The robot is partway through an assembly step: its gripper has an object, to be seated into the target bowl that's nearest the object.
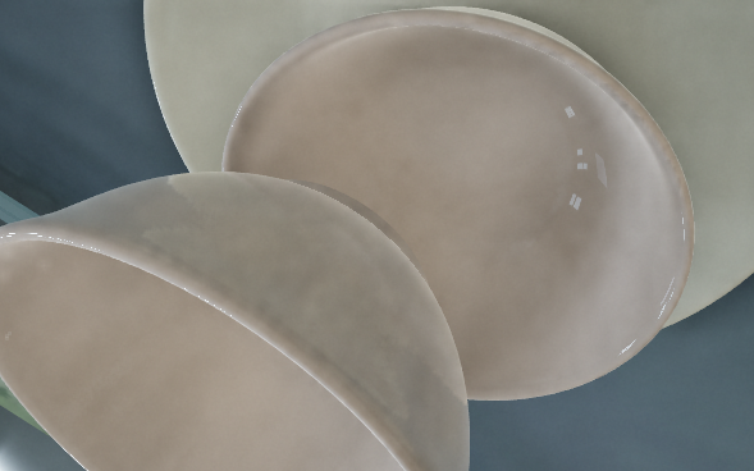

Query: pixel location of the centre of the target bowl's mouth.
(439, 238)
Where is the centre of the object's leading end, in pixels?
(331, 266)
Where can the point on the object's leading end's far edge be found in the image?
(314, 323)
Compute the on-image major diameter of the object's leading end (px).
220
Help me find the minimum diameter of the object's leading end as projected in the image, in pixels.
127
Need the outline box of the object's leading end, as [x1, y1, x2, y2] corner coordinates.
[239, 178, 431, 344]
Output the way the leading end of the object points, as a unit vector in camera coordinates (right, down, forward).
[0.47, -0.65, 0.60]
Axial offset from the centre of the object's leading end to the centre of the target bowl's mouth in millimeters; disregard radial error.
14.4 mm
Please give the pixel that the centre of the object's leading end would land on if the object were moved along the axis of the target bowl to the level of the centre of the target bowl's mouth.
(350, 229)
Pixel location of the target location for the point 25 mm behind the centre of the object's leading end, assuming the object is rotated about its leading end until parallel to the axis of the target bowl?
(294, 342)
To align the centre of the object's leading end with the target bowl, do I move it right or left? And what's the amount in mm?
20.5 mm right
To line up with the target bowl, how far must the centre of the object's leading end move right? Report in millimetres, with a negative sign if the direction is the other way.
20.5
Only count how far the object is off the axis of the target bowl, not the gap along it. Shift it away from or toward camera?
Toward
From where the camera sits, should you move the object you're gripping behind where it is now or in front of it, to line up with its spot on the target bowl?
In front
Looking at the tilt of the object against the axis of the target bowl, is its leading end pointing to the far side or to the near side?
near side
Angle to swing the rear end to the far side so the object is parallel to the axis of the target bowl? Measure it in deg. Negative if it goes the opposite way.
-9
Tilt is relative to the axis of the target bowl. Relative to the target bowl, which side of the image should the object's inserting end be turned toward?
Left
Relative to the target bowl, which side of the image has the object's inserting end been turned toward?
Right
